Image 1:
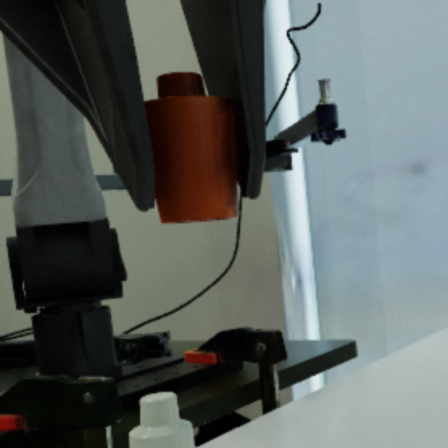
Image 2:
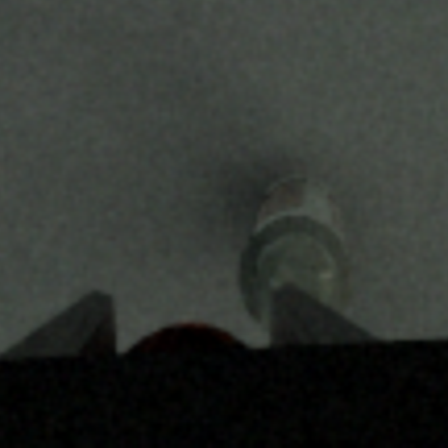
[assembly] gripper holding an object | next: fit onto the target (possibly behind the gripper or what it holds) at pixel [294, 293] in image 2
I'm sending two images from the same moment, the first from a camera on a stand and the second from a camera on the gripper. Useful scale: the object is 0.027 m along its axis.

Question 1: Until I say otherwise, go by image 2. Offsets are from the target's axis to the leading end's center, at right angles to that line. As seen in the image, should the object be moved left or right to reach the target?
Right

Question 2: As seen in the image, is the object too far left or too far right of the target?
Too far left

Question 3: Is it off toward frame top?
No
